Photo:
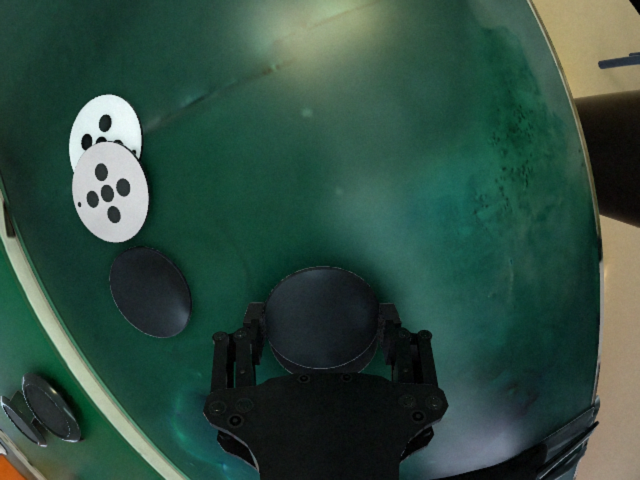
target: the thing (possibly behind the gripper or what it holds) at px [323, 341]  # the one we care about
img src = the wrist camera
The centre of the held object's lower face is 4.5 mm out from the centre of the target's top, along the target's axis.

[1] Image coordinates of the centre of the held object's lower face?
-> [322, 320]

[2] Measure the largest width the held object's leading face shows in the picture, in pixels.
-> 117 px

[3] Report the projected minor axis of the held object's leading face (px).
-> 99 px

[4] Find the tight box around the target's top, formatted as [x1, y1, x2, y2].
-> [269, 292, 378, 383]

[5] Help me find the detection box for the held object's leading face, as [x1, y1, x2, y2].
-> [263, 265, 380, 364]

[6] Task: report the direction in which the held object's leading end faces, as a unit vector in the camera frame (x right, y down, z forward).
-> [-0.04, -0.29, 0.96]

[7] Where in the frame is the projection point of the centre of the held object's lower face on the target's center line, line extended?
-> [323, 346]

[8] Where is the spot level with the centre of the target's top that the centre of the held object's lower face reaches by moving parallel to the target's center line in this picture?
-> [322, 316]

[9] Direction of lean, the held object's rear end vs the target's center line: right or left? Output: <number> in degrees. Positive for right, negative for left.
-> +5.0

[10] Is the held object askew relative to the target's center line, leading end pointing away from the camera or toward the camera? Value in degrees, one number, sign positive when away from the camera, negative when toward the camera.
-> -1.1

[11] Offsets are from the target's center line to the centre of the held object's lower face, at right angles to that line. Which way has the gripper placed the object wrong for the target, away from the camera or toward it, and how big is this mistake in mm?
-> Toward the camera, 17 mm.

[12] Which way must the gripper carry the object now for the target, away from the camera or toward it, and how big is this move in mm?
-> Away from the camera, 17 mm.
